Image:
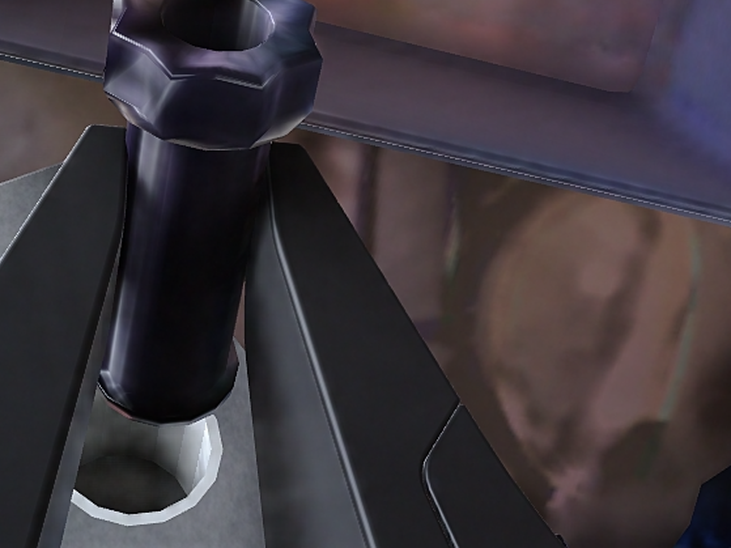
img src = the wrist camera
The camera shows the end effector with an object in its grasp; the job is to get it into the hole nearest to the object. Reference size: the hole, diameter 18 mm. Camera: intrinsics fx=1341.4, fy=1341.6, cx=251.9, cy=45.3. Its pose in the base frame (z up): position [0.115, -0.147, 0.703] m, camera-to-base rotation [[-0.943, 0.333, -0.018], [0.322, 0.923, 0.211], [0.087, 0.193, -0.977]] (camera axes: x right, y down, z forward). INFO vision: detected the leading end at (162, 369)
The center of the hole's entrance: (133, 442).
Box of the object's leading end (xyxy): [88, 314, 236, 429]
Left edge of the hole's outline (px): (56, 430)
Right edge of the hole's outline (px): (211, 454)
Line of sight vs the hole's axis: 32.5°
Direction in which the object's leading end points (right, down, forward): [-0.14, 0.81, 0.57]
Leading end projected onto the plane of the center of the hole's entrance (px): (146, 463)

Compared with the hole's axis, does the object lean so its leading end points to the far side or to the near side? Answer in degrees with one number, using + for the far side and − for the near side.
-5.8

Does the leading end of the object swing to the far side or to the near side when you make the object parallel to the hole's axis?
Far side

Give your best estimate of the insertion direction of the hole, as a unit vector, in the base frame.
[0.37, 0.78, -0.50]

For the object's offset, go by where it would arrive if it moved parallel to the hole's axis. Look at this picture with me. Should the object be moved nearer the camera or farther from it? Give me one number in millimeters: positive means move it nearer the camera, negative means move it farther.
-2.4 mm

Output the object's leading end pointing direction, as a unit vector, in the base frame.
[0.39, 0.82, -0.41]

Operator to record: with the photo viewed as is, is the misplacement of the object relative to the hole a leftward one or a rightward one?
Rightward

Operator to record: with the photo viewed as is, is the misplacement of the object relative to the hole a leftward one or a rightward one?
Rightward

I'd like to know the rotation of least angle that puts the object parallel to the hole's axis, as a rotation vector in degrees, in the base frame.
[-5, 3, 0]

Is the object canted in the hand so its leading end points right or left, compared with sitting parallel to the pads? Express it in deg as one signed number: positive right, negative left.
0.1

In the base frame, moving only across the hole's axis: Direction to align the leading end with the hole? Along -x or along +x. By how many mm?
+x, 0.9 mm
